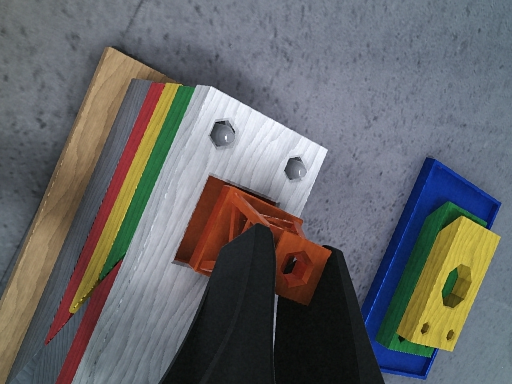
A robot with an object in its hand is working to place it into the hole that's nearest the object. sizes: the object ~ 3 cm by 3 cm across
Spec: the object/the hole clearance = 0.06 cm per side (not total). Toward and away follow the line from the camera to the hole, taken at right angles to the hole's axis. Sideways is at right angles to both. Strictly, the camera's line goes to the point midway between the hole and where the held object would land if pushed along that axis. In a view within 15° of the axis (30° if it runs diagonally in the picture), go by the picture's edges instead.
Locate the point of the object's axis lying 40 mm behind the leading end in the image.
(294, 268)
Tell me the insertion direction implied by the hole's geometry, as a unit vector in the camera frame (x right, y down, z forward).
[-0.53, -0.23, 0.81]
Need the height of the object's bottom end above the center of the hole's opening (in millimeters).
4.1 mm
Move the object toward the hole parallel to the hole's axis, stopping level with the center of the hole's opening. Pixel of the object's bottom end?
(236, 236)
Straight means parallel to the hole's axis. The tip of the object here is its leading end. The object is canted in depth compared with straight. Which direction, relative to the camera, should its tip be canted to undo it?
Toward the camera
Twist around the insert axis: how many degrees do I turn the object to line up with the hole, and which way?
3°, counterclockwise
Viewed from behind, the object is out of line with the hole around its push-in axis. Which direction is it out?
Clockwise
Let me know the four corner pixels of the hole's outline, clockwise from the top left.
(210, 173), (279, 202), (246, 281), (172, 262)
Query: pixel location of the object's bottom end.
(242, 240)
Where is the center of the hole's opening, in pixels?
(229, 230)
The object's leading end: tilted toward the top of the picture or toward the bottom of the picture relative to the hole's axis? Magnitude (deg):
down, 1 degree
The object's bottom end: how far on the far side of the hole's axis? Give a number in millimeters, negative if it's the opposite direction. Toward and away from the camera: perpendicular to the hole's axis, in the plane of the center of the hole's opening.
4.2
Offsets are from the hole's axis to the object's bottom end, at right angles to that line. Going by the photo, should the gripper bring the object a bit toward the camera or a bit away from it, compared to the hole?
A bit toward the camera, 4.2 mm.
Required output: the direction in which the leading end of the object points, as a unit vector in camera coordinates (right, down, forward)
[-0.39, -0.10, 0.92]
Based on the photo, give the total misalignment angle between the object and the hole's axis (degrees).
13 degrees
